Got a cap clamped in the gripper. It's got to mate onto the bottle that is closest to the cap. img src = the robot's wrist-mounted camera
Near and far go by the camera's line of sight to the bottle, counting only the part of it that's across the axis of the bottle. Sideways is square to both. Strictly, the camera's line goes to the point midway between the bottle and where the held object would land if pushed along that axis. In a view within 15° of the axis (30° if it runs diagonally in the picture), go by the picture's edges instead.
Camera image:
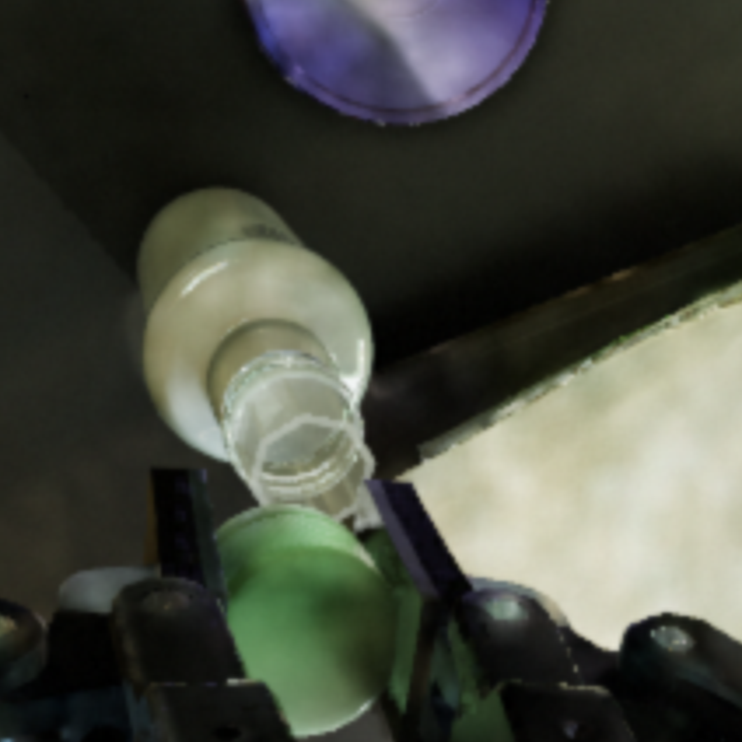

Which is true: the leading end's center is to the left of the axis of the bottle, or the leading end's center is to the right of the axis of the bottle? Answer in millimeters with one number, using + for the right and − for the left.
-11
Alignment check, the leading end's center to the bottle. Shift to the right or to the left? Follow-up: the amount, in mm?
11 mm right
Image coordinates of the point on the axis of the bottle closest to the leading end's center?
(346, 551)
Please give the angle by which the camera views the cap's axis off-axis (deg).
19
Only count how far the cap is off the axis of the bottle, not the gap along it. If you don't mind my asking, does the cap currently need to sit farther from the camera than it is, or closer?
closer
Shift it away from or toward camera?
Toward
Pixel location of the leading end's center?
(278, 590)
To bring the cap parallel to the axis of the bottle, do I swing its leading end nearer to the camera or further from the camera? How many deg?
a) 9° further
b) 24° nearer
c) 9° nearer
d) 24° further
c
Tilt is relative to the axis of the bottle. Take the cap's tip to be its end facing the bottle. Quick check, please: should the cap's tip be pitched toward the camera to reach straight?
Yes
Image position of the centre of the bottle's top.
(312, 474)
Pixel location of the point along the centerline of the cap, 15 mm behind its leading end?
(295, 625)
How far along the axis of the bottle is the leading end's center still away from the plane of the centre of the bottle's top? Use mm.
29 mm
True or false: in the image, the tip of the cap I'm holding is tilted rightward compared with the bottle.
False
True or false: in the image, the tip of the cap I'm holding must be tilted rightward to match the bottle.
True
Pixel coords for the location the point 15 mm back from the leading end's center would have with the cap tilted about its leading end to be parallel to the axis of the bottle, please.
(294, 643)
